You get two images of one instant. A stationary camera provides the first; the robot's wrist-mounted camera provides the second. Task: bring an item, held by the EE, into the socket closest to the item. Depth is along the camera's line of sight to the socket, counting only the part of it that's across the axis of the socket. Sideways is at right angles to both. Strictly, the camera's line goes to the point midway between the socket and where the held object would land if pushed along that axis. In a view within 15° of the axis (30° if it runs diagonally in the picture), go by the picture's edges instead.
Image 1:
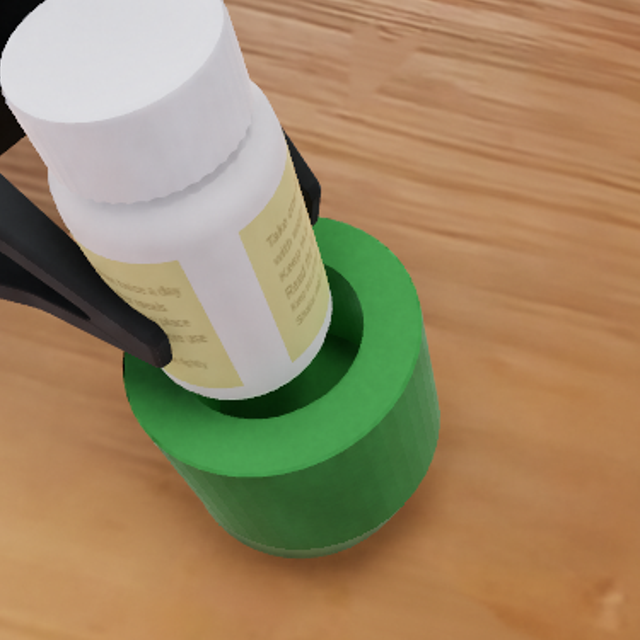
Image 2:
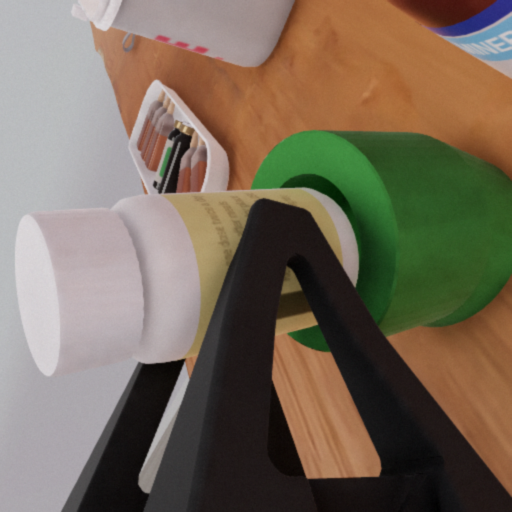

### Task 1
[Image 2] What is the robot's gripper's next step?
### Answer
Move the item 3 mm up in the image and 3 mm farther from the camera. Then slide it straight in.
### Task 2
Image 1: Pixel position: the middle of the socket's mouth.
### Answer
x=268, y=332
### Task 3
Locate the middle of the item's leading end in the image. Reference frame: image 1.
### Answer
x=244, y=325
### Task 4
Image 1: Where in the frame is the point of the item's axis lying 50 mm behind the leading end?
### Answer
x=167, y=160
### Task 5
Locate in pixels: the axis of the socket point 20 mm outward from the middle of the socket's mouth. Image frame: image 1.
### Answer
x=242, y=275
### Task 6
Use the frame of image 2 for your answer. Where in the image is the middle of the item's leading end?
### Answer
x=314, y=255
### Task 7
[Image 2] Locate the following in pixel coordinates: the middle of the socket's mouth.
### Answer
x=308, y=243
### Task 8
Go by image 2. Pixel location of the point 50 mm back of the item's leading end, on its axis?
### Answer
x=149, y=278
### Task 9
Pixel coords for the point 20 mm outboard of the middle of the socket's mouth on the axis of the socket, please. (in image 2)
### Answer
x=252, y=252
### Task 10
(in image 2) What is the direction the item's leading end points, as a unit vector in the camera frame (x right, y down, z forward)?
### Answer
[0.81, -0.11, 0.58]
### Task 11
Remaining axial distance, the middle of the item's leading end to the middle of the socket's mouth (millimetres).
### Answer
1 mm
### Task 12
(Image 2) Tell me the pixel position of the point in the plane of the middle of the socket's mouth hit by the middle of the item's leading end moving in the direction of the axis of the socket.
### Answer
x=317, y=254
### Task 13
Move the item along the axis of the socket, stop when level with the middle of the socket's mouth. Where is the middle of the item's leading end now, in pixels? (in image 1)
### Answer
x=246, y=328
